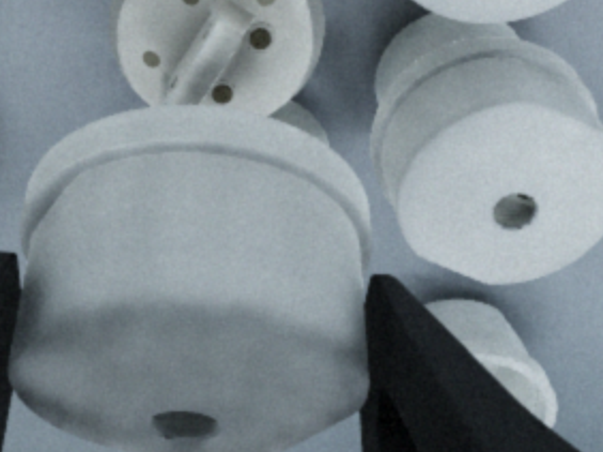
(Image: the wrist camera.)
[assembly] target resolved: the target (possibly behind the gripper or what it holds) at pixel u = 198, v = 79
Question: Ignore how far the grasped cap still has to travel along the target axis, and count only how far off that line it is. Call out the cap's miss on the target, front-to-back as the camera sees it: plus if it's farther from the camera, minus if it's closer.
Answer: +1.8 mm
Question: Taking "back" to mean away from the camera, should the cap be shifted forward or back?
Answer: forward
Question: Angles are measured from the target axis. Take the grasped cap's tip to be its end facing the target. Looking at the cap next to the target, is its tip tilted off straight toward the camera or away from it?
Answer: Its tip is tilted off toward the camera.
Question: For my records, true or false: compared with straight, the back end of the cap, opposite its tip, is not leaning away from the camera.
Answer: False
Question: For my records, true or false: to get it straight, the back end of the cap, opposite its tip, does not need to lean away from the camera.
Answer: True
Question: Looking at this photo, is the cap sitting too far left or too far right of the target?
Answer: It's sitting too far right.
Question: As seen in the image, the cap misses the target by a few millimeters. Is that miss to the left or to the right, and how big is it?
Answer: To the right, 2.7 mm
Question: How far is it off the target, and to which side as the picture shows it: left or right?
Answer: 2.7 mm to the right
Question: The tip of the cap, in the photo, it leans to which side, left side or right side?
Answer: left
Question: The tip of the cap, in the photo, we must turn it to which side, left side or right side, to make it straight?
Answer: right
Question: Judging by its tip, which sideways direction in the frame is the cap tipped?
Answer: Left
